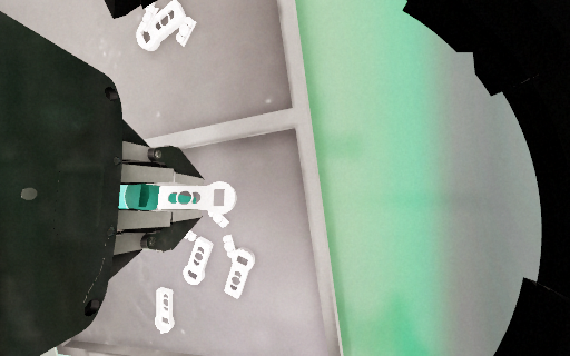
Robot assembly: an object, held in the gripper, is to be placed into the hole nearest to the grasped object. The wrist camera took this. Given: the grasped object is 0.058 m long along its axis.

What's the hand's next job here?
Swing the object's back end 15° closer to the camera, pivoting on its leading end. Move the object 2.2 mm up in the image and 3.6 mm farther from the camera. Then slide it straight in.
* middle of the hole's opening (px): (144,195)
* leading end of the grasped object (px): (161,198)
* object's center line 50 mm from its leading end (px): (225,198)
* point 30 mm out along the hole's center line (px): (174,195)
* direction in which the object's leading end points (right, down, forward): [-1.00, 0.00, 0.02]
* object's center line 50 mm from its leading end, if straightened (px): (218,198)
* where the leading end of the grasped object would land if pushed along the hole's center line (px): (140,198)
